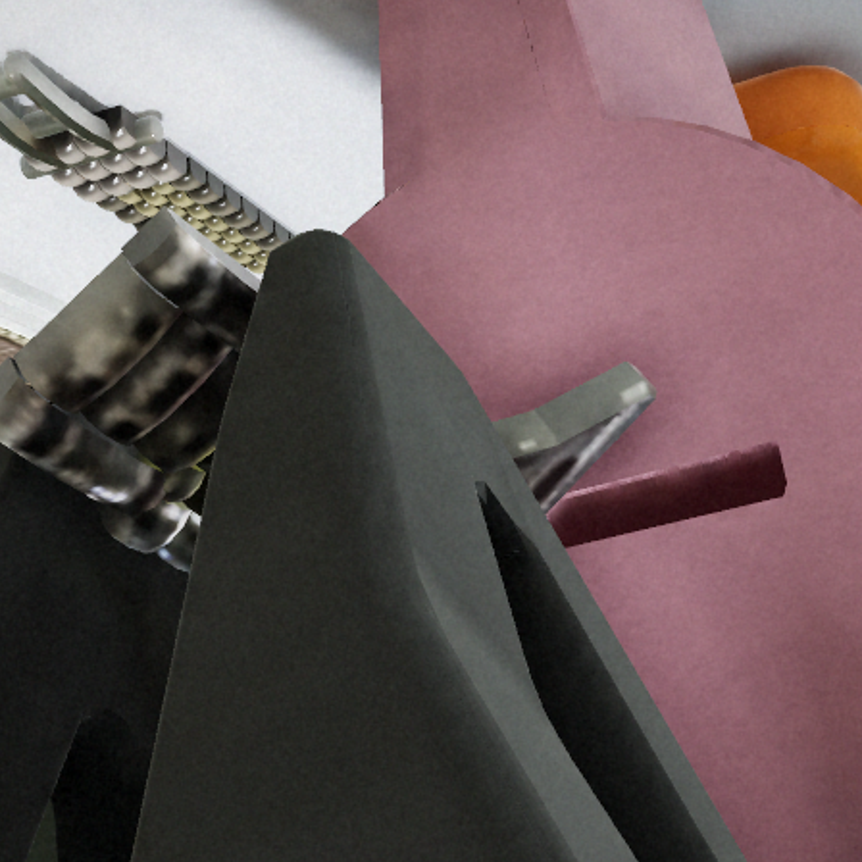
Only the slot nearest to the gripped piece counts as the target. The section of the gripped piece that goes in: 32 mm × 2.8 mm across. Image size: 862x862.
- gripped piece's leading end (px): [475, 565]
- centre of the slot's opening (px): [547, 525]
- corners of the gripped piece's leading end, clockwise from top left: [636, 367], [663, 396], [320, 756], [301, 722]
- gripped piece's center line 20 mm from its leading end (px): [272, 472]
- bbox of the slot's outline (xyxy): [338, 440, 786, 595]
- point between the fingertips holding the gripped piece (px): [226, 401]
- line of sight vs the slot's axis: 27 degrees
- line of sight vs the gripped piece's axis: 37 degrees
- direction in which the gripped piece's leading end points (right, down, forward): [0.62, 0.42, 0.66]
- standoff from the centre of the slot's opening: 0.007 m
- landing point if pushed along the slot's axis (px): [525, 580]
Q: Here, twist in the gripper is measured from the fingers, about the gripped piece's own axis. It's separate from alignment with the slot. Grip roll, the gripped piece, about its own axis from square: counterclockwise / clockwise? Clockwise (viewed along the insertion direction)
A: counterclockwise
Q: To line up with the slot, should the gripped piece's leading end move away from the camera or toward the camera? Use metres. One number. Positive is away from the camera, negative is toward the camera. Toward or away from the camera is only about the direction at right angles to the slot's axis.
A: 0.000
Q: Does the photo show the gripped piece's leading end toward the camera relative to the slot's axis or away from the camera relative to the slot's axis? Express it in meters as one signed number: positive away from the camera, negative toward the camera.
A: 0.000
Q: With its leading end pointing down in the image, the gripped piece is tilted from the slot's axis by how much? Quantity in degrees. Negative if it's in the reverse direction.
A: 4
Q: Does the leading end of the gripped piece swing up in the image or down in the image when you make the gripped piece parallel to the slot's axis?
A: up
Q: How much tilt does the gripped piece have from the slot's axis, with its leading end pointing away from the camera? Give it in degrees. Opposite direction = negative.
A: -8
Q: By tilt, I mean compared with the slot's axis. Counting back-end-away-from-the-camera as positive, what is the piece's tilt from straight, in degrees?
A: 8 degrees
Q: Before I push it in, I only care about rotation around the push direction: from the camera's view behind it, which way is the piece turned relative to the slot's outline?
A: Counterclockwise
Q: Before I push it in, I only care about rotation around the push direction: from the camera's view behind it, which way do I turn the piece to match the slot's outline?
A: Clockwise
